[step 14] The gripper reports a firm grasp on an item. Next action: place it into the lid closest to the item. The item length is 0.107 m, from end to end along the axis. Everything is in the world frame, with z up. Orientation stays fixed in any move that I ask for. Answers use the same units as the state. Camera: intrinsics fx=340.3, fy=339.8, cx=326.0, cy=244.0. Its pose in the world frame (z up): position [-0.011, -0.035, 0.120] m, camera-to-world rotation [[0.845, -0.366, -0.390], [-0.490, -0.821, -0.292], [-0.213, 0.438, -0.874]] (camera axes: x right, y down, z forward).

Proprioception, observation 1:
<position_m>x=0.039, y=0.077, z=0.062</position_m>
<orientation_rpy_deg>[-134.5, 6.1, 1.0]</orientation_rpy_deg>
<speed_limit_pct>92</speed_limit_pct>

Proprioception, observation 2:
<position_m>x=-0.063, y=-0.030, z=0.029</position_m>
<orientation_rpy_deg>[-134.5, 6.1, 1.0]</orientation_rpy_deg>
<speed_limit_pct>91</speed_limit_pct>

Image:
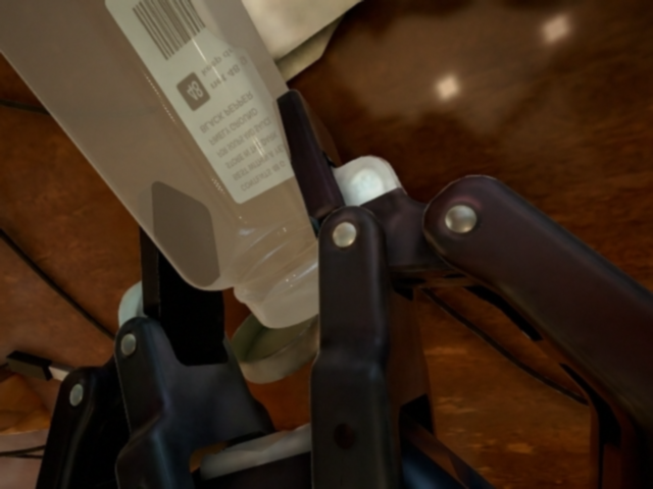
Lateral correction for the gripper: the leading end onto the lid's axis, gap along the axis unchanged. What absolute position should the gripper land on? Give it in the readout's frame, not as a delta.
x=-0.087, y=-0.030, z=0.020
